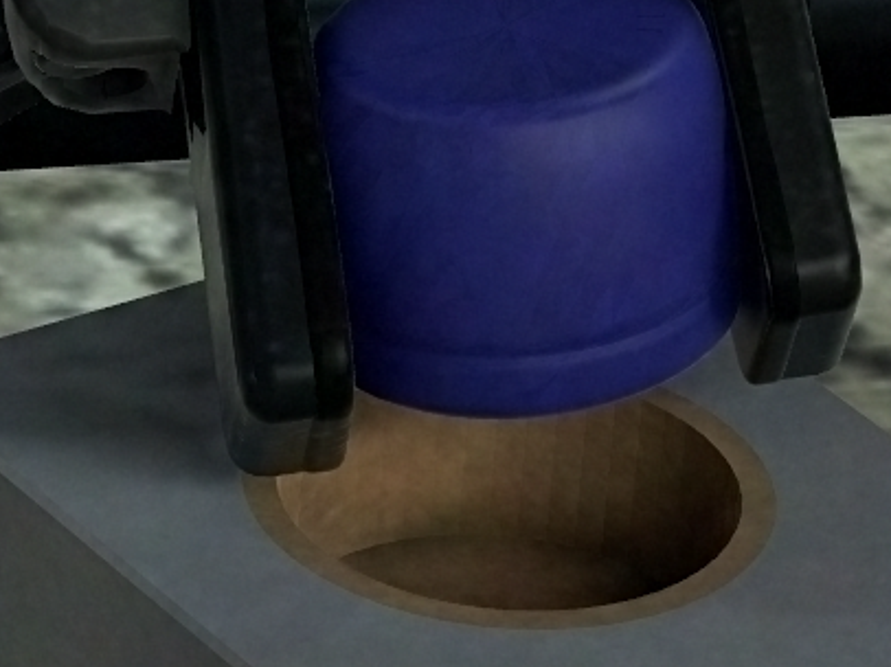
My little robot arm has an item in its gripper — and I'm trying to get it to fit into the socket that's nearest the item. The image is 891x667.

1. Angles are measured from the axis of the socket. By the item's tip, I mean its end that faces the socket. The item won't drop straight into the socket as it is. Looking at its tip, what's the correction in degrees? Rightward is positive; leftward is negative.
-8.4°
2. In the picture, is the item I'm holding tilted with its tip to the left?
No
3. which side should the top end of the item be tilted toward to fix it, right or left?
right
